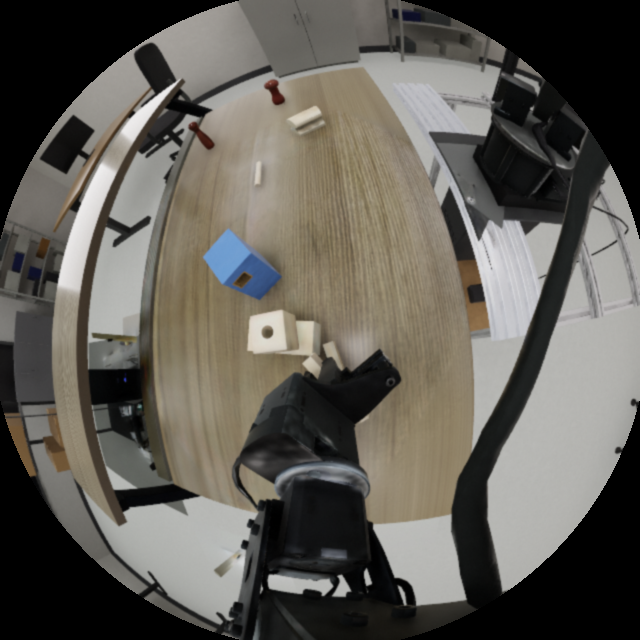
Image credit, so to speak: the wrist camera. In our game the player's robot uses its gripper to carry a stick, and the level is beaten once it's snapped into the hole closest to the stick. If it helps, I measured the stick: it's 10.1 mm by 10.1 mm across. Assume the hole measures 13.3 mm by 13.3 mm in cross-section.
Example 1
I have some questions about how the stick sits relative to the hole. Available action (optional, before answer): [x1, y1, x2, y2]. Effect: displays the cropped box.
[200, 250, 350, 400]
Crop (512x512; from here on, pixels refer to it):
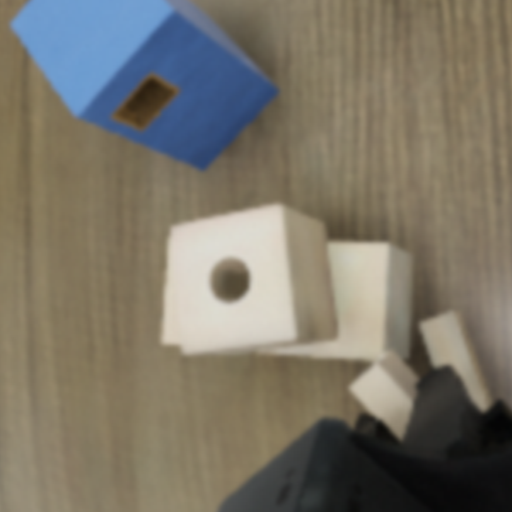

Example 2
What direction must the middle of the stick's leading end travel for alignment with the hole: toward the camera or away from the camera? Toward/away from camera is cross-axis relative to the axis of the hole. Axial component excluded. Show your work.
Leading end at (369, 367), hole at (146, 103)
Gap along the axis ≈ 88.6 mm
Pushed straight in, it lands at (154, 115)
Its miss has a component of 14.8 px away from the camera
Scale that way ≈ 2.08 px/mm
Offset = 14.8 / 2.08 = 7.1 mm
Answer: Toward

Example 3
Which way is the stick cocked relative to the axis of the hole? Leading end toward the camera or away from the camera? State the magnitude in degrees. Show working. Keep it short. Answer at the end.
If it were straight, the stick would be seen about 81° from end-on
It's seen about 93° from end-on
Its tail end leans 93 - 81 = 12° away from the camera, so its leading end points toward the camera
Answer: Toward, 12 degrees

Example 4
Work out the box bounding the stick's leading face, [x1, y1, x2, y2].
[347, 347, 391, 388]

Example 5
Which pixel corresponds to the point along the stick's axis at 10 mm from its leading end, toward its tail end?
(399, 399)

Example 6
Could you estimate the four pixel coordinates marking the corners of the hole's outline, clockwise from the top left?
(150, 76), (175, 91), (142, 127), (115, 115)

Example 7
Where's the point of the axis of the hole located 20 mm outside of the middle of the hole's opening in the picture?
(188, 154)

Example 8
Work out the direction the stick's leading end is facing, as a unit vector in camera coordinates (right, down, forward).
[-0.67, -0.74, 0.04]

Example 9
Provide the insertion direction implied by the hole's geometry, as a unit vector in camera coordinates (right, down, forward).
[-0.67, -0.71, 0.24]

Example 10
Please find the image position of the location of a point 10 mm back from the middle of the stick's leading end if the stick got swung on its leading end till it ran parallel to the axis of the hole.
(398, 400)

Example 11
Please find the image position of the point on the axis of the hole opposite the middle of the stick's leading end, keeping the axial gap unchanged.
(367, 363)

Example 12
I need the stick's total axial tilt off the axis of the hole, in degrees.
12 degrees
